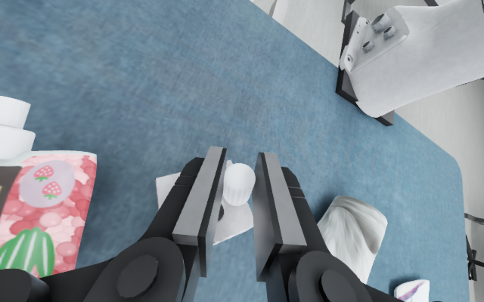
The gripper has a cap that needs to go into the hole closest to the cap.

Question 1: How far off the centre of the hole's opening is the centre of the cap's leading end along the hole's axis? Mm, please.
Can't tell exactly when looking along the axis: probably 17 to 28 mm. A side view would settle it.
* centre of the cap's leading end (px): (236, 193)

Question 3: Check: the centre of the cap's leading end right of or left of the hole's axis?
right

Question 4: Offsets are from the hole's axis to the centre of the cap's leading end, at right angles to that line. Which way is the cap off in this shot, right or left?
It's off to the right.
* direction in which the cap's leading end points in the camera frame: [-0.11, 0.65, 0.75]
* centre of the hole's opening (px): (210, 208)
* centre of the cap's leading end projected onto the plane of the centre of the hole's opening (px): (231, 205)
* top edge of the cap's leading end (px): (236, 181)
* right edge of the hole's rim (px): (225, 209)
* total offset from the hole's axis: 13.1 mm
